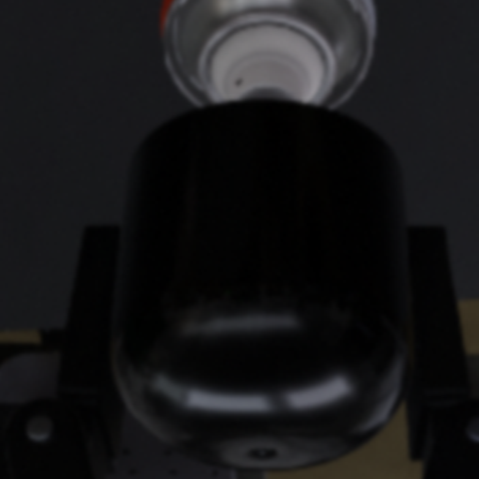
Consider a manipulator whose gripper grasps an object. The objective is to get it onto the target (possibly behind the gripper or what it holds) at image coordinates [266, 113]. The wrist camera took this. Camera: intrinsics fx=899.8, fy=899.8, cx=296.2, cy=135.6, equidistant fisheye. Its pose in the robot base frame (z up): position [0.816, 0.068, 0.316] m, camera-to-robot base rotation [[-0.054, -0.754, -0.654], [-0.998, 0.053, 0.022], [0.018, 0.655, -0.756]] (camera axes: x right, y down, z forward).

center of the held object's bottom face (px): x=264, y=188
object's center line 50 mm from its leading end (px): x=261, y=439
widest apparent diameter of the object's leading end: 276 px
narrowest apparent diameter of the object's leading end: 161 px
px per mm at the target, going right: 4.6
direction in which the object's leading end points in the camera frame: [-0.01, -0.78, 0.62]
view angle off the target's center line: 39 degrees
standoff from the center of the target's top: 27.1 mm
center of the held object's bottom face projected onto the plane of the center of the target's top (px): x=265, y=99
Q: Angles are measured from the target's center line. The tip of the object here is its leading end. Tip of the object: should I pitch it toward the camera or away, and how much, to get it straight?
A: Away, 11°
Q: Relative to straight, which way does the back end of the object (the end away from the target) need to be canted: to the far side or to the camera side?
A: Camera side
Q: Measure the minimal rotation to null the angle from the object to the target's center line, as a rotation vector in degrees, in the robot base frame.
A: [1, 11, 0]
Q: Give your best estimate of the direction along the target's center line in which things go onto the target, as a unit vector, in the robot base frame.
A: [0.00, 0.00, -1.00]
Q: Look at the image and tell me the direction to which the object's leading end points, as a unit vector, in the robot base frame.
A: [0.18, -0.02, -0.98]
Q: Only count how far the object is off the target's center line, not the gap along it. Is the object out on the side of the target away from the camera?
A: No
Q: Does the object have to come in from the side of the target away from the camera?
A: No
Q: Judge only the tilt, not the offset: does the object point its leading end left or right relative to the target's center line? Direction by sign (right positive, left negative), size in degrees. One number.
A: 0
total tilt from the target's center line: 11 degrees
